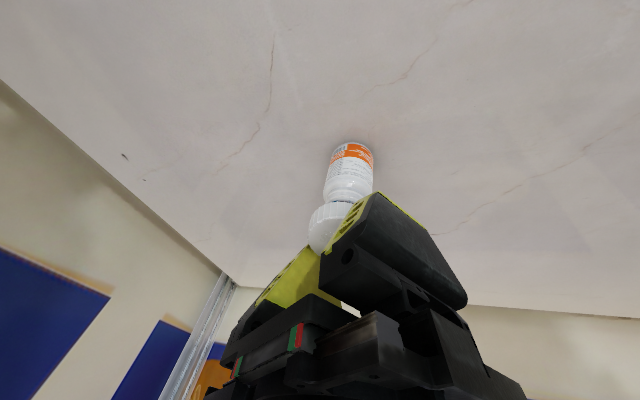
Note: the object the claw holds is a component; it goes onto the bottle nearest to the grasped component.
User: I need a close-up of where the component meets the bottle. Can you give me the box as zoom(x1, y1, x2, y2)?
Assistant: zoom(280, 150, 410, 280)
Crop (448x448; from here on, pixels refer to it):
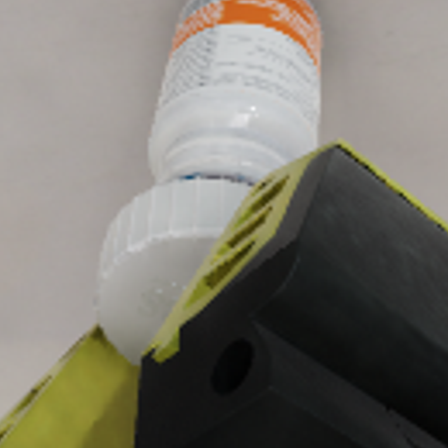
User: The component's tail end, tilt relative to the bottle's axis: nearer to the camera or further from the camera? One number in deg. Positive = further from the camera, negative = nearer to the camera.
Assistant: -11
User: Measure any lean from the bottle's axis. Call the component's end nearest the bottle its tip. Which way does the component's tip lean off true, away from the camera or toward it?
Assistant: Away
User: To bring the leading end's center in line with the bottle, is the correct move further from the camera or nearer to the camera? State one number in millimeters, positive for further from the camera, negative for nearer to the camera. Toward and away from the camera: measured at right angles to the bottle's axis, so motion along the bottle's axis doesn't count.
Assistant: 21
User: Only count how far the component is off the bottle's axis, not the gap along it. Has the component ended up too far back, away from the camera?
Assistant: No
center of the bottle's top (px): (221, 224)
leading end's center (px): (206, 260)
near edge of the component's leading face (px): (216, 176)
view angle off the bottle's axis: 51°
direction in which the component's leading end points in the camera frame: [0.10, -0.59, 0.80]
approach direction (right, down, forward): [0.18, -0.73, 0.66]
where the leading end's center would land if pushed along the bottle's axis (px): (221, 163)
